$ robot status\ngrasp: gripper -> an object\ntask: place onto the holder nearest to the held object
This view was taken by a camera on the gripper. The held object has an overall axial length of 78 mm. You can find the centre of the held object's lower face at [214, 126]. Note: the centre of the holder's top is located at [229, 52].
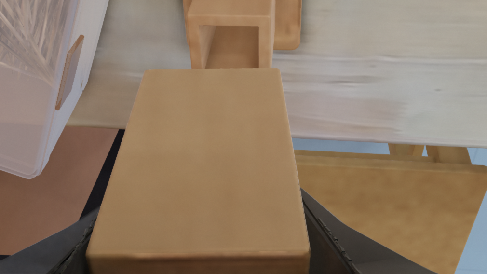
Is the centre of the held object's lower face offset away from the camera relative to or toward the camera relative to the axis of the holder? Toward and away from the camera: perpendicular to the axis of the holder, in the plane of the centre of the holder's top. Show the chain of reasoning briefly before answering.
Leading end at [214, 126], holder at [229, 52]
Gap along the axis ≈ 41.2 mm
Pushed straight on, it lands at [228, 63]
Its miss has a component of 11.2 px away from the camera
Scale that way ≈ 2.24 px/mm
Offset = 11.2 / 2.24 = 5.0 mm
Answer: Away
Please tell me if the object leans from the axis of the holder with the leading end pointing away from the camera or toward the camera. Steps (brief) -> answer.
If it were straight, the object would be seen about 38° from end-on
It's seen about 32° from end-on
Its back end leans 38 - 32 = 6° toward the camera, so its leading end points away from the camera
Answer: Away
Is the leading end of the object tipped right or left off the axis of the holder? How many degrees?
Left, 5 deg
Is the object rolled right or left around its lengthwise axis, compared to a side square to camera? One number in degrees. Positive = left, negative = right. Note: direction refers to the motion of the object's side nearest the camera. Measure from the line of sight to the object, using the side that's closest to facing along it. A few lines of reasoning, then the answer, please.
Across its leading end, its midline runs from [150, 127] to [278, 125]
Square to the camera, that would run from [150, 123] to [278, 130]
So it's rolled about 5° left
Answer: 5
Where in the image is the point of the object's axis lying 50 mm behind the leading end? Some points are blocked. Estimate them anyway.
[209, 232]
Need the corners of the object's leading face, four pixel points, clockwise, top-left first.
[143, 69], [280, 66], [277, 176], [156, 179]
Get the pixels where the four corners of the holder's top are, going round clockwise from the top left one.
[185, 13], [271, 15], [270, 87], [192, 85]
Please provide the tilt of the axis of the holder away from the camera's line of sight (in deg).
30 deg
